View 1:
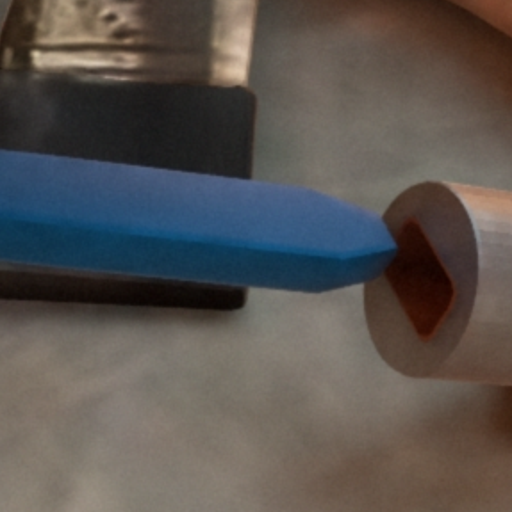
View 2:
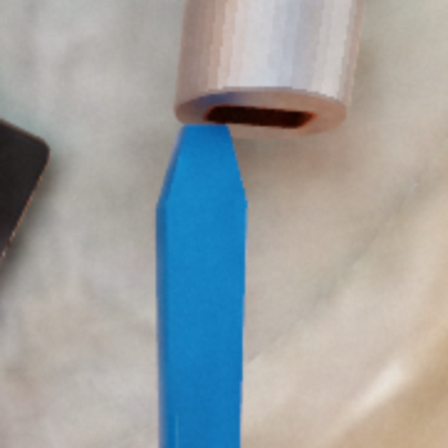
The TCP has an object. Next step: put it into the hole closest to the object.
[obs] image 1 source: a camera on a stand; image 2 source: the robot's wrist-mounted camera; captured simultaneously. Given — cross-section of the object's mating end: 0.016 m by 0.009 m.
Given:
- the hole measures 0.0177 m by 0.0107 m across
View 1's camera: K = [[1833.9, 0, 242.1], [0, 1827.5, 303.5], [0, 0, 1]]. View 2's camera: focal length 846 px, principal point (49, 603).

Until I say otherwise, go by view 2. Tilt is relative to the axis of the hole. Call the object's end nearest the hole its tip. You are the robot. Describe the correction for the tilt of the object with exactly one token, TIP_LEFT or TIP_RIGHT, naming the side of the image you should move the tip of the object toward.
TIP_RIGHT
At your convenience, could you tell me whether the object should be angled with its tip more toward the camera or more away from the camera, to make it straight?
Toward
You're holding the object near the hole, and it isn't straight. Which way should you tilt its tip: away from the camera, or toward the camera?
toward
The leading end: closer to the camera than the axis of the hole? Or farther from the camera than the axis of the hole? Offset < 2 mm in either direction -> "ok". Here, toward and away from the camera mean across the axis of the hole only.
ok
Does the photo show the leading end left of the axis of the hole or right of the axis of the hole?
left
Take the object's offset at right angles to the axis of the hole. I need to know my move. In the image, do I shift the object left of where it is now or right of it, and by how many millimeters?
Right of it, 9.8 mm
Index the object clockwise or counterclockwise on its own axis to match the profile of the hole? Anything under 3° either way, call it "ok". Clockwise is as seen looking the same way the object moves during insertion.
counterclockwise
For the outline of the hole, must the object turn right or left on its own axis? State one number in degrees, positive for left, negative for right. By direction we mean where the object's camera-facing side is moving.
5
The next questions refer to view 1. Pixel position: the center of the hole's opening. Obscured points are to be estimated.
(418, 278)
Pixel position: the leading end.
(376, 247)
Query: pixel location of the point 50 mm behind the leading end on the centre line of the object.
(106, 217)
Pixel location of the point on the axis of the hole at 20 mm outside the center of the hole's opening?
(306, 265)
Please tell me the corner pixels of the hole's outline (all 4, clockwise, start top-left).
(412, 214), (457, 292), (424, 344), (381, 265)
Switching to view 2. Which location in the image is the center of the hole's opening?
(258, 117)
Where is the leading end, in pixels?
(201, 129)
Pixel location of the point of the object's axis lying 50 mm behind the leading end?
(200, 413)
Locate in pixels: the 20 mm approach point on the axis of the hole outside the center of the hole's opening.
(243, 238)
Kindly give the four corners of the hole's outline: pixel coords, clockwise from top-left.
(215, 104), (317, 112), (298, 129), (203, 120)
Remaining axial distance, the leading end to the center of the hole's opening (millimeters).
2.1 mm
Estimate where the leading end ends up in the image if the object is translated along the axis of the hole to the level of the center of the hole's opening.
(203, 116)
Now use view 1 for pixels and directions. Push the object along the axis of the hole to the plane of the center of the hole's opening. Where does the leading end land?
(388, 249)
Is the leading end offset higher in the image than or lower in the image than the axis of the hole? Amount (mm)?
higher, 4.0 mm
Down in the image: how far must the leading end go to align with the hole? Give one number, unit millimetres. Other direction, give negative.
4.0
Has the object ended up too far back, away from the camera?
Yes
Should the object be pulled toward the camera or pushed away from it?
pulled
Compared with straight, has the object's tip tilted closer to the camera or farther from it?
Farther from the camera.
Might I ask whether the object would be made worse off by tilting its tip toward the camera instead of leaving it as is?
No
